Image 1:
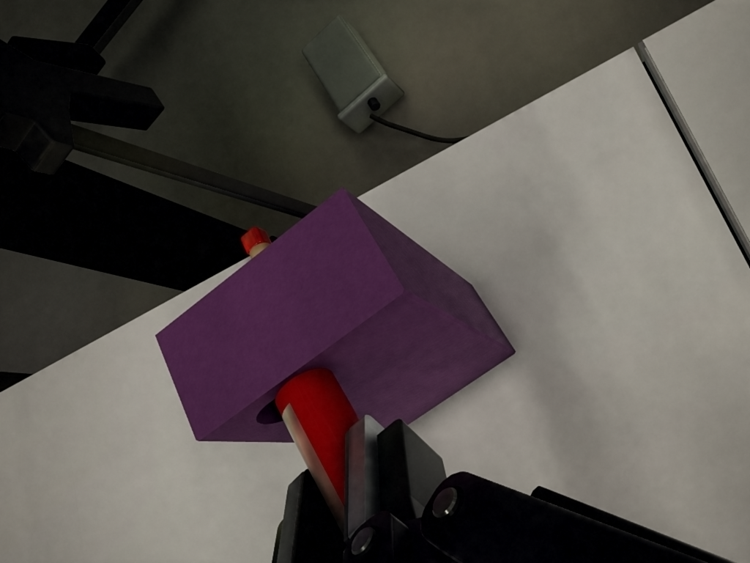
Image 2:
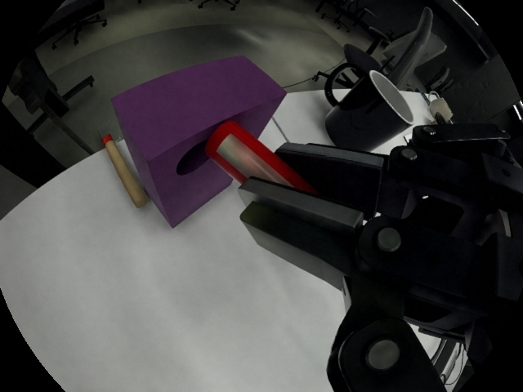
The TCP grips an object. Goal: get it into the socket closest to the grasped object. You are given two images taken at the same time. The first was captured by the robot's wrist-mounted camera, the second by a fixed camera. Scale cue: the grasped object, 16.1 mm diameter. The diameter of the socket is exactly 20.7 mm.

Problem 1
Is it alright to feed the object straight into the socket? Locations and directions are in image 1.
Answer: Not yet. Tilt the object's tail end 2° left and 8° to the far side, pivoting on its leading end. Move the object 4.3 mm left and 10.9 mm to the far side. Then slide it straight in.
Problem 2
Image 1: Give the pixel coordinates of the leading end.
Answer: [304, 388]
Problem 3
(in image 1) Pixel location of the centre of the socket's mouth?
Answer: [292, 403]
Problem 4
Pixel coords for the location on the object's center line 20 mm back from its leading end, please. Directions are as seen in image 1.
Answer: [340, 454]
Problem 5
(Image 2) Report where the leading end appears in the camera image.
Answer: [220, 138]
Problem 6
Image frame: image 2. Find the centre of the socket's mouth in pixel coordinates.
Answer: [198, 157]
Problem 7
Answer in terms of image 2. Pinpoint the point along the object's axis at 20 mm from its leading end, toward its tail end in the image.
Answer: [261, 172]
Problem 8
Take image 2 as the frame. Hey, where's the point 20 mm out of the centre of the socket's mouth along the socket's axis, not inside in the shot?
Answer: [230, 196]
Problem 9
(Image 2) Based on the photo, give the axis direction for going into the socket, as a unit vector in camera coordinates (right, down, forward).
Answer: [-0.65, -0.76, 0.01]
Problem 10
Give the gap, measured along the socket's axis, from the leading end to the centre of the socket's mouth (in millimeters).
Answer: 1.3 mm
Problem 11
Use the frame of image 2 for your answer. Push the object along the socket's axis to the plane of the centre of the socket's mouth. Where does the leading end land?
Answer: [218, 135]
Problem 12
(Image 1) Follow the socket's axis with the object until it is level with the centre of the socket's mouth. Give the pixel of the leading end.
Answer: [302, 383]
